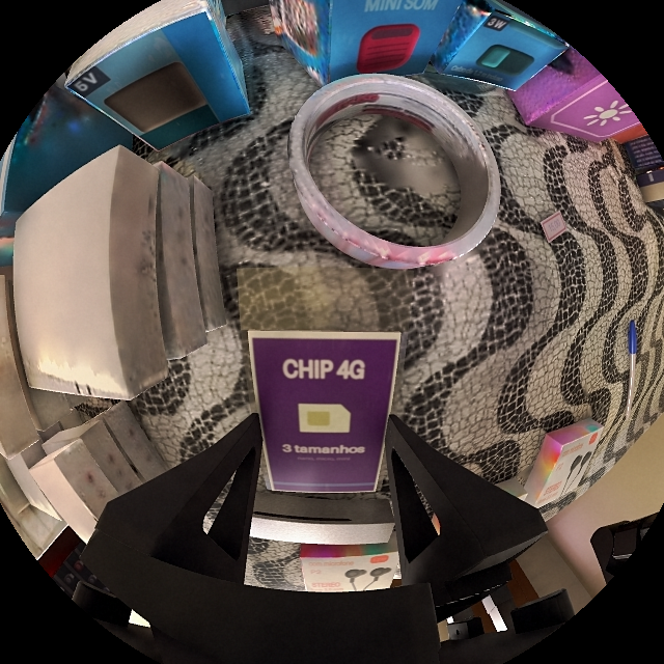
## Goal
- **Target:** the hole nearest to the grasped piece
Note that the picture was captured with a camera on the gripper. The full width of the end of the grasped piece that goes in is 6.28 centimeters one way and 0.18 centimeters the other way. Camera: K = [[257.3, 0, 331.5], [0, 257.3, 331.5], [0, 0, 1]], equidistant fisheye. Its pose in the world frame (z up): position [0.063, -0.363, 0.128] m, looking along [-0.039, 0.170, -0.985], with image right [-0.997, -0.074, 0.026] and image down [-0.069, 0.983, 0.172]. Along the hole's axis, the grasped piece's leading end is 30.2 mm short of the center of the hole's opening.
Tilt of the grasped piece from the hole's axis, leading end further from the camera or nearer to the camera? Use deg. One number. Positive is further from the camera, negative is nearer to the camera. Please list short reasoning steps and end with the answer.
If it were straight, the grasped piece would be seen about 45° from end-on
It's seen about 37° from end-on
Its back end leans 45 - 37 = 8° nearer to the camera, so its leading end points further from the camera
So: 8
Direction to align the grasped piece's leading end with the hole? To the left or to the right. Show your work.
Leading end at (323, 491), hole at (301, 518)
Gap along the axis ≈ 30.2 mm
Pushed straight in, it lands at (320, 523)
Its miss has a component of 19.5 px to the right
Scale that way ≈ 1.63 px/mm
Offset = 19.5 / 1.63 = 12.0 mm
So: left
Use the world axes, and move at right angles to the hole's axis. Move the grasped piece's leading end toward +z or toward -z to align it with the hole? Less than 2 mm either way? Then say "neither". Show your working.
Move to the right ≈ -12.0 mm, along [-1.00, 0.00, 0.00]
Move further from the camera ≈ 3.4 mm, along [0.00, 0.00, -1.00]
z: -12.0 × 0.0 + 3.4 × -1.0 = -3.4 mm
So: -z
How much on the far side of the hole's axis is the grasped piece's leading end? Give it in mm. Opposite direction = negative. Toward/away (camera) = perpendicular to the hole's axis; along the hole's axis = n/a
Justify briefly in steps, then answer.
Leading end at (323, 491), hole at (301, 518)
Gap along the axis ≈ 30.2 mm
Pushed straight in, it lands at (320, 523)
Its miss has a component of 4.0 px nearer to the camera
Scale that way ≈ 1.17 px/mm
Offset = 4.0 / 1.17 = 3.4 mm
So: -3.4
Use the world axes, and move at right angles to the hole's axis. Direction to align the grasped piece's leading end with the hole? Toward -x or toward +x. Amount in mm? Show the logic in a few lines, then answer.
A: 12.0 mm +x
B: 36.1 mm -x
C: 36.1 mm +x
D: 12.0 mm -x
Move to the right ≈ -12.0 mm, along [-1.00, 0.00, 0.00]
Move further from the camera ≈ 3.4 mm, along [0.00, 0.00, -1.00]
x: -12.0 × -1.0 + 3.4 × 0.0 = 12.0 mm
So: A
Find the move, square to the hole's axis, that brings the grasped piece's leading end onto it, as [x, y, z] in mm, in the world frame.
[11.9, 0.0, -3.4]
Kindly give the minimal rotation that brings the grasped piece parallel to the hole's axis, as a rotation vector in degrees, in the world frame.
[8, 0, -3]
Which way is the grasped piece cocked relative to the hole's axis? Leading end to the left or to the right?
right
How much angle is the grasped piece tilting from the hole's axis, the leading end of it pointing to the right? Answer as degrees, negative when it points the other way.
3
